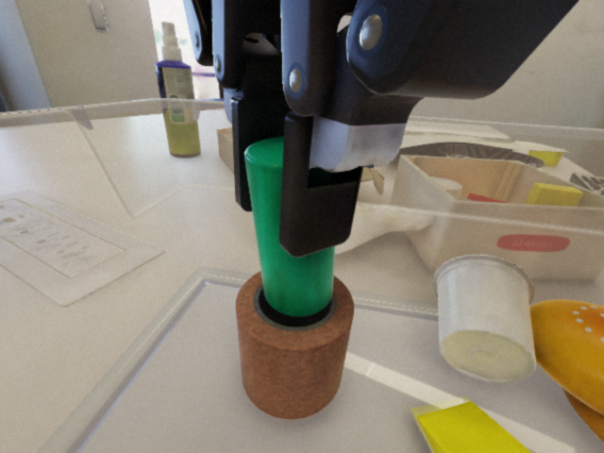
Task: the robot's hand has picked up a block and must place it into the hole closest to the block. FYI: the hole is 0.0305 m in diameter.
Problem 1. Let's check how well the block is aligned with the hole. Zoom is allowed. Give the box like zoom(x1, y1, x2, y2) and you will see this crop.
zoom(250, 220, 410, 380)
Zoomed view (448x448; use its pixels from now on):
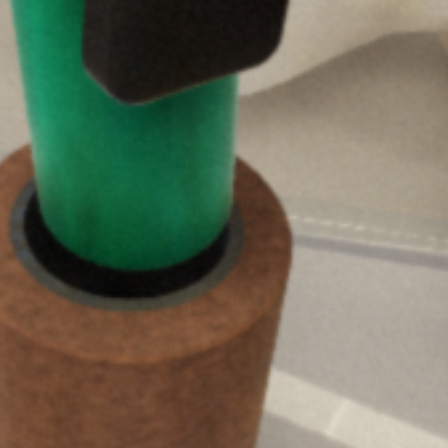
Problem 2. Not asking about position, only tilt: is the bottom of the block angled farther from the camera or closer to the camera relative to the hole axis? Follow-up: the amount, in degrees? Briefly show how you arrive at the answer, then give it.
Bottom at (135, 195)
10 mm back along its center line: (134, 145)
If it were straight, that would be at (138, 142)
The difference has a component of 3.6 px closer to the camera
At about 4.33 px/mm, that's 3.6 / 4.33 = 0.8 mm
Its tail end leans asin(0.8 / 10) = 5° that way, so its bottom points farther from the camera
Final answer: 5° farther
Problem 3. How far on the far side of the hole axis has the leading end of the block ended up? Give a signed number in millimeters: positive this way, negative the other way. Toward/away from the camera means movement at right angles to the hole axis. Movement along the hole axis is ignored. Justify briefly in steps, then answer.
Bottom at (135, 195), hole at (127, 218)
Gap along the axis ≈ 2.9 mm
Pushed straight in, it lands at (134, 210)
Its miss has a component of 8.2 px farther from the camera
Scale that way ≈ 4.65 px/mm
Offset = 8.2 / 4.65 = 1.8 mm
Final answer: 1.8
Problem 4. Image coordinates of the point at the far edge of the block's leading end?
(138, 130)
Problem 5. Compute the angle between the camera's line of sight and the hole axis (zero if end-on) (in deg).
47
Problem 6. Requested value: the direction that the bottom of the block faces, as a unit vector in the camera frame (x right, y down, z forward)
[0.01, 0.84, 0.55]
